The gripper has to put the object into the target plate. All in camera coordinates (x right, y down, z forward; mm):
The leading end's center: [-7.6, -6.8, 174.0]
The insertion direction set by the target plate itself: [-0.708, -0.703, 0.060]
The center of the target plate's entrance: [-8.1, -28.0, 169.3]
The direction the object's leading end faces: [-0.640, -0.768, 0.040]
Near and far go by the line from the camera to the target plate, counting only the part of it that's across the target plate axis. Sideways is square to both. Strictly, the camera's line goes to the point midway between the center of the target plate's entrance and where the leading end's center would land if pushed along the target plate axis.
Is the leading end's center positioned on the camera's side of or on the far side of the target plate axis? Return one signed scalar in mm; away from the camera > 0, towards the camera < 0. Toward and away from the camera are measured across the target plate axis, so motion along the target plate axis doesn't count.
5.0

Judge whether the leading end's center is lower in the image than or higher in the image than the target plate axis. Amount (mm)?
14.9 mm lower

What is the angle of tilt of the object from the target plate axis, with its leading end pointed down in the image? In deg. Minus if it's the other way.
-5

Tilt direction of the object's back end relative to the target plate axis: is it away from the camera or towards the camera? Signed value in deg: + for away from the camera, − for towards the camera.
1
